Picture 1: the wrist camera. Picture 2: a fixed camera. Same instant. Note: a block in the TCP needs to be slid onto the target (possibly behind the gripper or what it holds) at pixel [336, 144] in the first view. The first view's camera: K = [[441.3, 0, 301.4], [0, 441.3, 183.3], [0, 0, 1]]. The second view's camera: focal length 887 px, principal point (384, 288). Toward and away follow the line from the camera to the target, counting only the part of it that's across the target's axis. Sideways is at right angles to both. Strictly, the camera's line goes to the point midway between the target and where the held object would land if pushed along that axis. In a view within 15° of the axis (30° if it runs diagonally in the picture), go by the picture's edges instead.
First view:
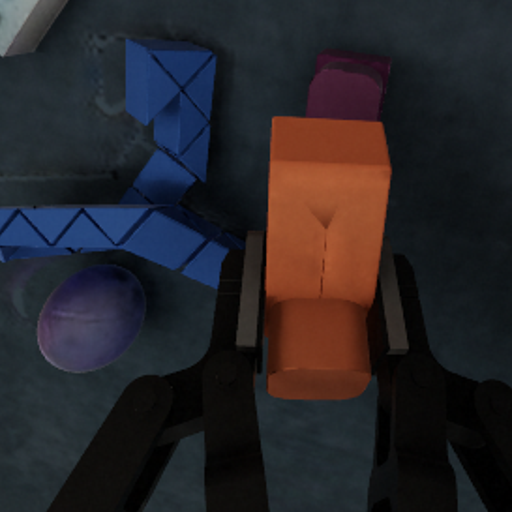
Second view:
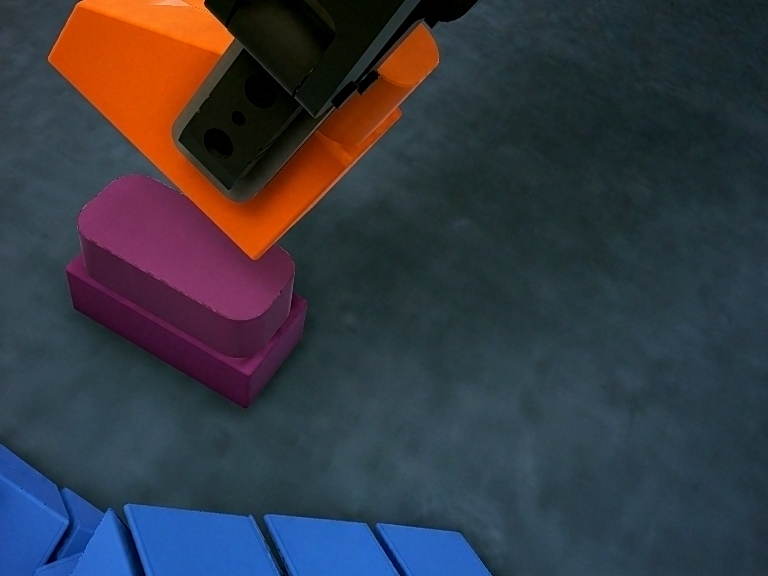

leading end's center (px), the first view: (317, 191)
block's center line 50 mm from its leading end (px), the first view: (322, 340)
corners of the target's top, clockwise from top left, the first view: (310, 65), (385, 77), (358, 215), (294, 202)
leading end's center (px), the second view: (189, 137)
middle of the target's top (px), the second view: (186, 242)
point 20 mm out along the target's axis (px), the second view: (185, 193)
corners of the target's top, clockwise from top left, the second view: (61, 224), (130, 163), (308, 260), (249, 331)
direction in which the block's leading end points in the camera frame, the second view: [-0.59, 0.50, 0.63]
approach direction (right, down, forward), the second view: [-0.16, 0.59, 0.79]
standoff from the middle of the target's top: 41 mm
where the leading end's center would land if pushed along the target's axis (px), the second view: (192, 246)
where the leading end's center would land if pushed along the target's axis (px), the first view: (335, 149)
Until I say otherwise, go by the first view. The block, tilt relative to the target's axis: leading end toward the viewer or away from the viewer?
toward
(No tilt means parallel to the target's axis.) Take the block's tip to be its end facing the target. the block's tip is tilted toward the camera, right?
yes
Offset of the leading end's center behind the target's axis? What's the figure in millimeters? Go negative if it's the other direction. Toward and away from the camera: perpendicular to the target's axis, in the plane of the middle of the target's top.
2
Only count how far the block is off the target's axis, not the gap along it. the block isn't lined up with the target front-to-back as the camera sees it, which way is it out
back, away from the camera
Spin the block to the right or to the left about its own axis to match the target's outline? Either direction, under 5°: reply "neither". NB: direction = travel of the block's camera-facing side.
neither
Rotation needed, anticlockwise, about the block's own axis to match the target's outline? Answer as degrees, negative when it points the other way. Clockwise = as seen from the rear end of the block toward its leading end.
0
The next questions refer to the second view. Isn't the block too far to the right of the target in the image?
Yes
